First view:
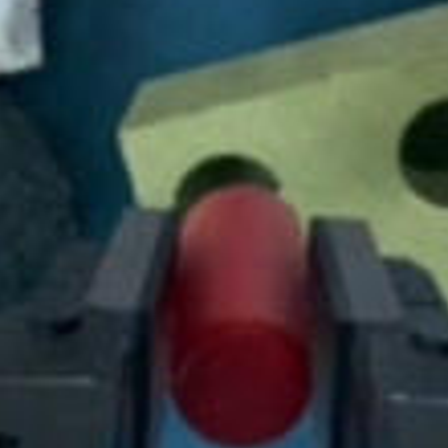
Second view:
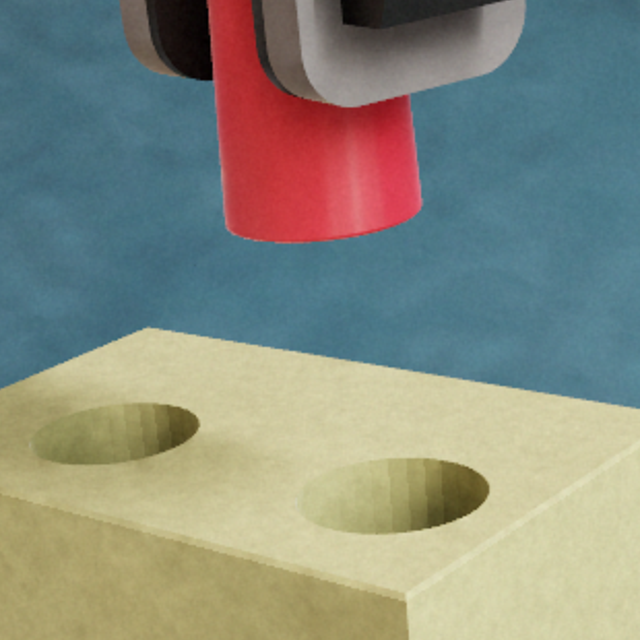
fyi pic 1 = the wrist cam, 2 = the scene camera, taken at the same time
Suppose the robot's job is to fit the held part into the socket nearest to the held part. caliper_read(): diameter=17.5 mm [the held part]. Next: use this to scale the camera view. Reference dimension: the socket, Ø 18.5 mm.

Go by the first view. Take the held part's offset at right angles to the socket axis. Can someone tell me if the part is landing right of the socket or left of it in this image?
It's landing right of it.

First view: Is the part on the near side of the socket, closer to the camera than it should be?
Yes

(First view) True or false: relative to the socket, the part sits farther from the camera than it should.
False
